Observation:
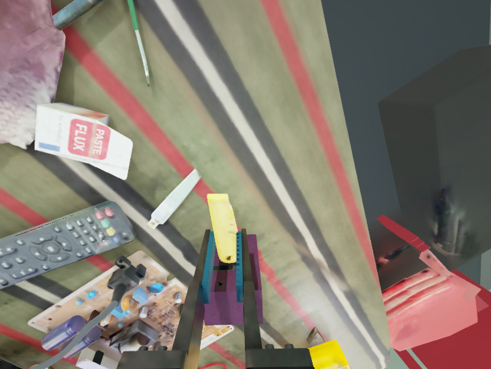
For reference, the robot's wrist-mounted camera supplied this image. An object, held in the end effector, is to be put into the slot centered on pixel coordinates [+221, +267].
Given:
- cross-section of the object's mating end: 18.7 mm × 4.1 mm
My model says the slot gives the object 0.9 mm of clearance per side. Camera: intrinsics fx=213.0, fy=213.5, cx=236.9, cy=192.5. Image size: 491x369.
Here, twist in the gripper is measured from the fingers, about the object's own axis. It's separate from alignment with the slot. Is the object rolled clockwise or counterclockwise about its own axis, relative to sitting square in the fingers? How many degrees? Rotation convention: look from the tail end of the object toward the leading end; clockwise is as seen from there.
Counterclockwise, 1°
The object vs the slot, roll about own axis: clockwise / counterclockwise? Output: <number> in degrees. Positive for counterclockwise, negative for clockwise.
+1
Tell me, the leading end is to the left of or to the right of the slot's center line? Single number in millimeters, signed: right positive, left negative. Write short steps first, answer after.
Leading end at (230, 261), slot at (221, 267)
Gap along the axis ≈ 6.5 mm
Pushed straight in, it lands at (230, 266)
Its miss has a component of 9.3 px right
Scale that way ≈ 1.08 px/mm
Offset = 9.3 / 1.08 = 8.6 mm
So: +8.6
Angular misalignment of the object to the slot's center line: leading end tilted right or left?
Right
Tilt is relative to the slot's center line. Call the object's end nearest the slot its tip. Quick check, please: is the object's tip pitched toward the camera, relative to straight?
No
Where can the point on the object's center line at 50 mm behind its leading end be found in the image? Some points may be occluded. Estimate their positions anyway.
(224, 230)
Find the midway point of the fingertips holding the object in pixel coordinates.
(226, 238)
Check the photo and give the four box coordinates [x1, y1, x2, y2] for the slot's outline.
[210, 264, 232, 270]
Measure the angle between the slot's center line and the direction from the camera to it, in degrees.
45°
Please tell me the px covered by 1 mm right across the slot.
1.1
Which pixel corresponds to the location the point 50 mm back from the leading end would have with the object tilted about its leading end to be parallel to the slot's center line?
(224, 215)
